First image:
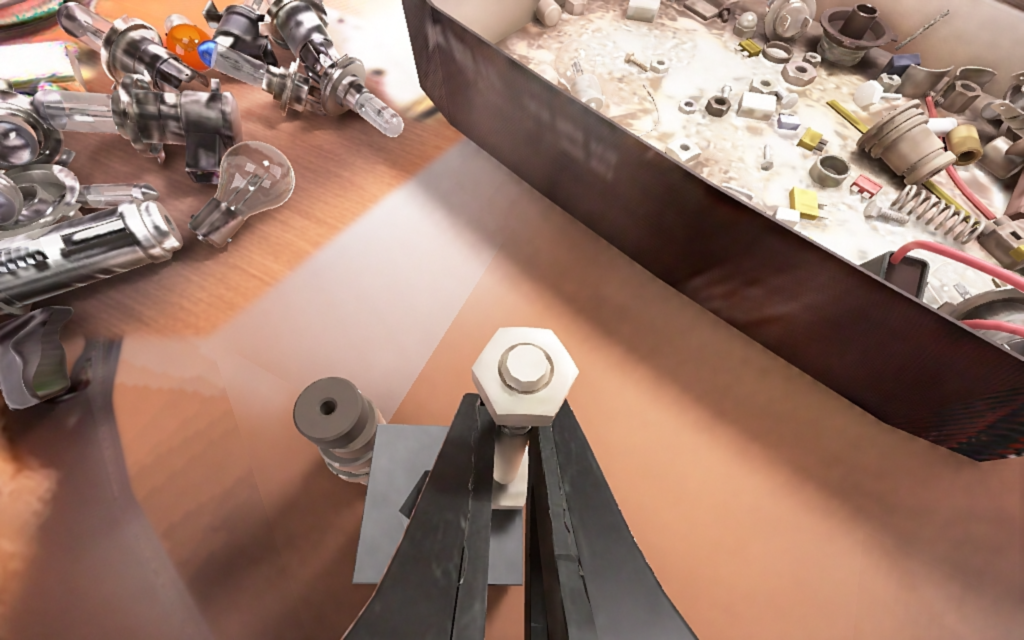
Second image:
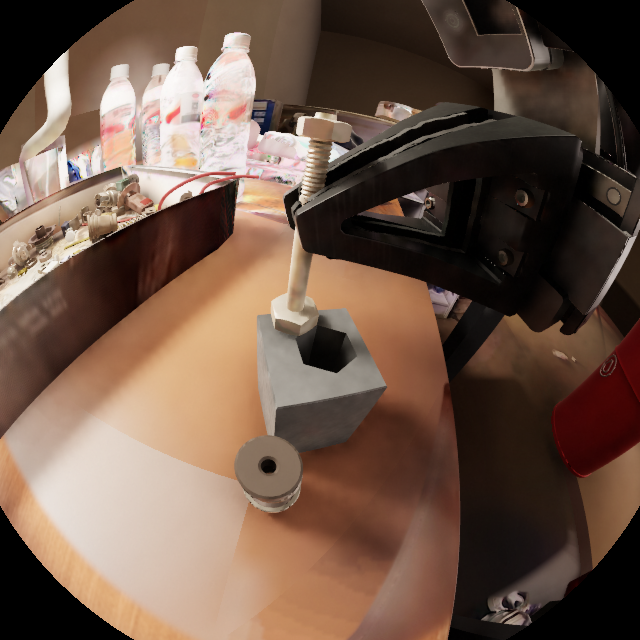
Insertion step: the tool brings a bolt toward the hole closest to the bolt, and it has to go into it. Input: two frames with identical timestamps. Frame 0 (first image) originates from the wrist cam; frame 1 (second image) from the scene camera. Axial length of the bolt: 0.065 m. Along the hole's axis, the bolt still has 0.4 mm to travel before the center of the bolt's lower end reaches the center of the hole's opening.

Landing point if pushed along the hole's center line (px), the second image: (293, 320)
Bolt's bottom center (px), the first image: (503, 476)
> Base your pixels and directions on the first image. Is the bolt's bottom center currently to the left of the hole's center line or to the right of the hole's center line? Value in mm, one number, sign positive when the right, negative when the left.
14
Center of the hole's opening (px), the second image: (326, 347)
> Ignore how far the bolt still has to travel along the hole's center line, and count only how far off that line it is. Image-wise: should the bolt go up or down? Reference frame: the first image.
Down
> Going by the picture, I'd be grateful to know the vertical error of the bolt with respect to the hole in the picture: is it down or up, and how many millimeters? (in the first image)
Up, 8 mm
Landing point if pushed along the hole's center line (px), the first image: (503, 476)
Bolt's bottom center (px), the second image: (293, 319)
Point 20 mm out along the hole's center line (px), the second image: (340, 300)
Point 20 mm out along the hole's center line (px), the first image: (435, 498)
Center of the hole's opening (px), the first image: (443, 511)
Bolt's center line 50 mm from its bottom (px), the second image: (315, 173)
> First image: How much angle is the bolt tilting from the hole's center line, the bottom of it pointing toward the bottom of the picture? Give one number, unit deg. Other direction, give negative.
0
